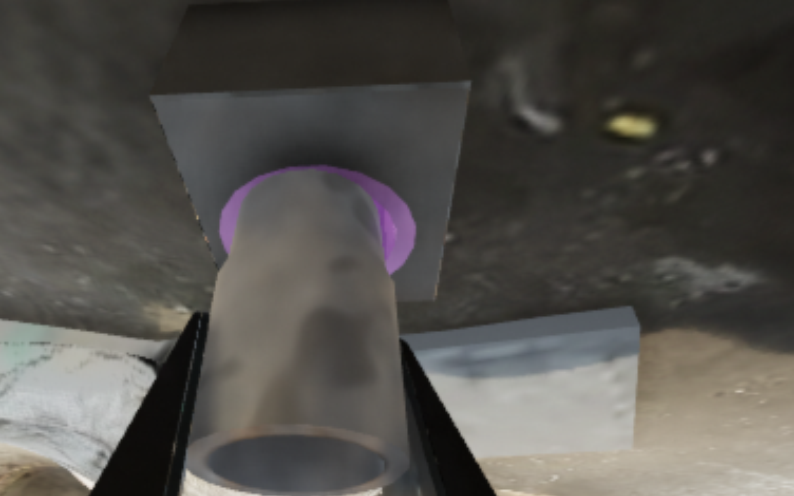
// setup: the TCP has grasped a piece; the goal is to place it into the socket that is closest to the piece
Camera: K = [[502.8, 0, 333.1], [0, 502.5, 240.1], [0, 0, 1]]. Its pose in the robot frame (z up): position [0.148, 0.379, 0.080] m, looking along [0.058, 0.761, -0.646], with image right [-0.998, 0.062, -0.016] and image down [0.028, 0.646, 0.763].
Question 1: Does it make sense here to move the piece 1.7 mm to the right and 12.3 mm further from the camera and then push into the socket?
Yes. It's already straight, so go ahead.
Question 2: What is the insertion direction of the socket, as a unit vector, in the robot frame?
[0.00, 0.00, -1.00]
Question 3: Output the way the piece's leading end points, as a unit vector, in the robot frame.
[0.01, 0.01, -1.00]
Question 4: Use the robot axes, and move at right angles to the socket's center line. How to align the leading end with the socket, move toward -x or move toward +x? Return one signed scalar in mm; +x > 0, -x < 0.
-0.1
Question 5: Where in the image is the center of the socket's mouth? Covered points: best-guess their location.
(317, 239)
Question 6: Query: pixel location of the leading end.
(309, 222)
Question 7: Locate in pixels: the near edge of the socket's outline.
(321, 181)
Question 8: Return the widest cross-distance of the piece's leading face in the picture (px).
140 px
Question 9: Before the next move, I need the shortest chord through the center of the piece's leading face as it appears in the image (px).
95 px
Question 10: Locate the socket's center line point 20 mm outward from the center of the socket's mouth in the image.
(313, 327)
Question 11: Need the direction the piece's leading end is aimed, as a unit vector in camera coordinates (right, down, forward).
[0.01, -0.75, 0.66]
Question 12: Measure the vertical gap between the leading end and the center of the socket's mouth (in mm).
6.8 mm
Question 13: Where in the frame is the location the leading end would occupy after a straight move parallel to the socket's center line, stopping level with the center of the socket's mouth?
(311, 194)
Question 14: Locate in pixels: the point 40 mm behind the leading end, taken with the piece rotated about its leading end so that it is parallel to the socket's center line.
(293, 468)
